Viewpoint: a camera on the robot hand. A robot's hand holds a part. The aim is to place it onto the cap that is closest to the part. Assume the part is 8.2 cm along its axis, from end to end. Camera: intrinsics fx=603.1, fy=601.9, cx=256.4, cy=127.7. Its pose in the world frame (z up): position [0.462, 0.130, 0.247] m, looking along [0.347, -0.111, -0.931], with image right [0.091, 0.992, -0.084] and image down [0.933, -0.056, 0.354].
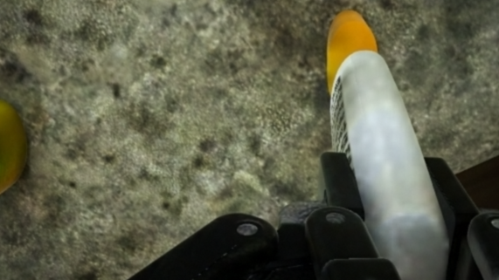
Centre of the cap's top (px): (352, 69)
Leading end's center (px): (359, 100)
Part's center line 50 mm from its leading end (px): (380, 192)
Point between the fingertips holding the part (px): (378, 184)
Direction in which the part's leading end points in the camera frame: [0.03, -0.55, 0.84]
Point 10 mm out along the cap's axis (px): (354, 75)
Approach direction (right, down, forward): [0.08, -0.35, 0.93]
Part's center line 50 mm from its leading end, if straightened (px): (373, 158)
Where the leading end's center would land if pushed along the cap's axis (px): (353, 73)
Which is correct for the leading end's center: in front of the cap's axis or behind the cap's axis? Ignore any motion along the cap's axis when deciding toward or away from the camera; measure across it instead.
Behind
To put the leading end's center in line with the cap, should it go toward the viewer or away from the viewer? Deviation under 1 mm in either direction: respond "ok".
Toward
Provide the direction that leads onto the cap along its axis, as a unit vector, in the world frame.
[0.00, 0.00, -1.00]
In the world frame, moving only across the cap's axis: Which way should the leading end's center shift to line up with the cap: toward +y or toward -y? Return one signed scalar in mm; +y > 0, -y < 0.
-0.2
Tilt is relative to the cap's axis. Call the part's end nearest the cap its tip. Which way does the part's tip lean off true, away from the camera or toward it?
Toward
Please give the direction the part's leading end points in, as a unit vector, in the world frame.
[-0.22, -0.03, -0.98]
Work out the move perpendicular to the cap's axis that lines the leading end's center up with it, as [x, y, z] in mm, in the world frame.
[-1.6, -0.2, 0.0]
